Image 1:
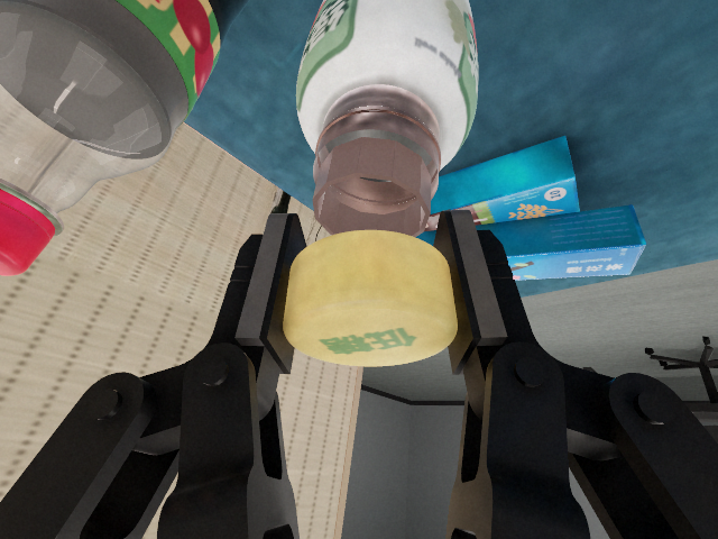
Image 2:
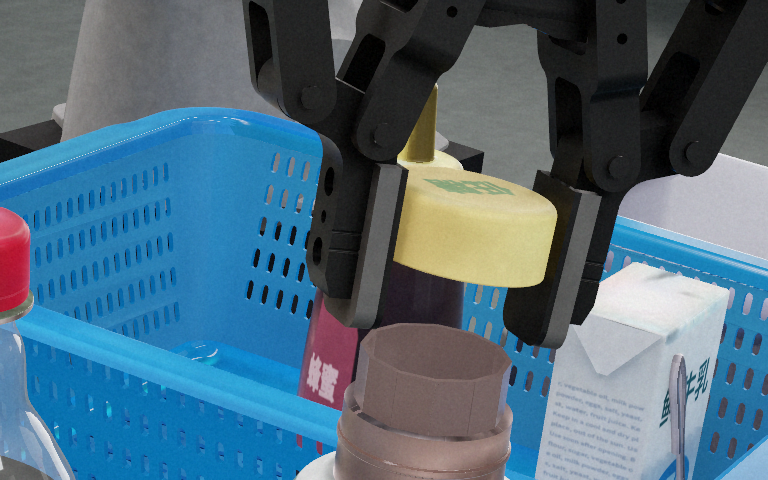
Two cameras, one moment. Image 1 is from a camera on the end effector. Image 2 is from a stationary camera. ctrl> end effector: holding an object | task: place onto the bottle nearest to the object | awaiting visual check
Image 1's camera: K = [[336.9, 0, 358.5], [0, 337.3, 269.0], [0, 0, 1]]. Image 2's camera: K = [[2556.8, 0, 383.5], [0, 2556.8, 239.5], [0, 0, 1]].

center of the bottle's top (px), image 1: (370, 216)
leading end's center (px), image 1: (369, 279)
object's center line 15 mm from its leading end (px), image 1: (369, 334)
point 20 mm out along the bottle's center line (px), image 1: (362, 275)
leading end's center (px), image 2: (455, 259)
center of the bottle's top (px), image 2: (436, 351)
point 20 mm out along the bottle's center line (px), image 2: (448, 270)
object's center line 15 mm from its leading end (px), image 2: (470, 196)
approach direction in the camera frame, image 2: [-0.13, 0.93, 0.33]
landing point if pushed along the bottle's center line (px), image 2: (442, 348)
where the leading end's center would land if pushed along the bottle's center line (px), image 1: (377, 212)

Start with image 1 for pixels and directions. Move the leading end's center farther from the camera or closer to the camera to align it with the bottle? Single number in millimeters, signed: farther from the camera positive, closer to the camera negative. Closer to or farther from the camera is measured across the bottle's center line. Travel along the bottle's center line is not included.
2.0

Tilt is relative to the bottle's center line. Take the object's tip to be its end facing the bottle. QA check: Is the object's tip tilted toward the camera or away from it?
The tip is tilted 5° away from the camera.

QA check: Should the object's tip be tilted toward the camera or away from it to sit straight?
The tip should be tilted 5° toward the camera.

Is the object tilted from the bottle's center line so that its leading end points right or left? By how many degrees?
left, 6°

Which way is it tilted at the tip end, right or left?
left

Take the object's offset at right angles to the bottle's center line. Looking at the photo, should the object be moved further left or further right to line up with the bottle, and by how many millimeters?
Further left, 2.0 mm

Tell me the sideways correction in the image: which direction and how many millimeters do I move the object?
Left, 2.0 mm
